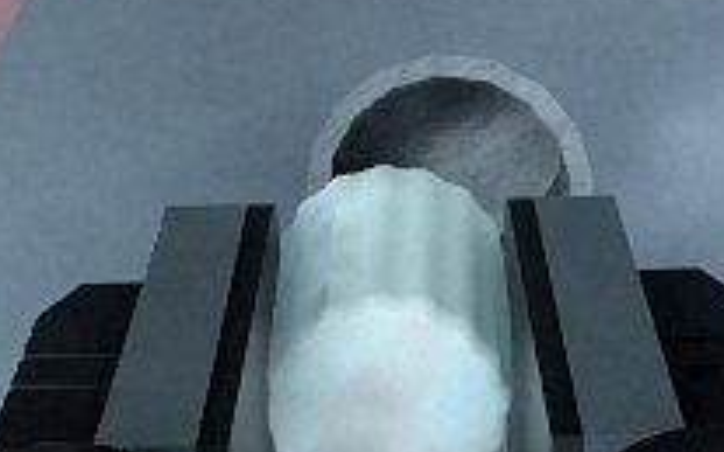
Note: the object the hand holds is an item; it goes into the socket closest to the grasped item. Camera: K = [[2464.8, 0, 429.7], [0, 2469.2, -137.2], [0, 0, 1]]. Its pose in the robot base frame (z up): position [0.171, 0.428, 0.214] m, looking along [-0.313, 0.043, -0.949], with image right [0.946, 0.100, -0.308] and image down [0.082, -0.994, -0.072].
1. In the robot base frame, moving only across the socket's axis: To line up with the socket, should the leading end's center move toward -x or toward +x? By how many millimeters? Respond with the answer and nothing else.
+x, 3.5 mm
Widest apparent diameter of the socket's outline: 243 px
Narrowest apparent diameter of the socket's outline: 225 px
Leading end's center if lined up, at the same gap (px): (447, 271)

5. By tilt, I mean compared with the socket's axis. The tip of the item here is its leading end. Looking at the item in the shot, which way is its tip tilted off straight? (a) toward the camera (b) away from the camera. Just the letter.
a

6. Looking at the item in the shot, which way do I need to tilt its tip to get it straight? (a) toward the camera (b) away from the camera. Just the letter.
b

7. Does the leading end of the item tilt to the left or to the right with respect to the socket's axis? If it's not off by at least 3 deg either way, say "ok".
ok

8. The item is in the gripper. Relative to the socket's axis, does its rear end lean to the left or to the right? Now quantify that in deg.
Right, 1 deg
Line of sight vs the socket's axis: 21 deg
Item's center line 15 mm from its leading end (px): (388, 381)
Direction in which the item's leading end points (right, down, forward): [0.00, -0.30, 0.95]
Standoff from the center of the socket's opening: 14.3 mm

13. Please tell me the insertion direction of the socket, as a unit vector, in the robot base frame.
[-0.31, 0.28, -0.91]

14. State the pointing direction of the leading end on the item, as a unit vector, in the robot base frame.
[-0.32, 0.34, -0.88]
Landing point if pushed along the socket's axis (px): (397, 187)
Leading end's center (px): (391, 266)
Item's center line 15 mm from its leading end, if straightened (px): (384, 365)

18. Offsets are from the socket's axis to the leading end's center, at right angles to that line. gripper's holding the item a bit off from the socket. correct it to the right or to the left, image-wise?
to the right

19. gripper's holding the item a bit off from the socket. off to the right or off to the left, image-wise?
to the left
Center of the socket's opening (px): (449, 191)
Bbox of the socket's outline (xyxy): [329, 77, 569, 303]
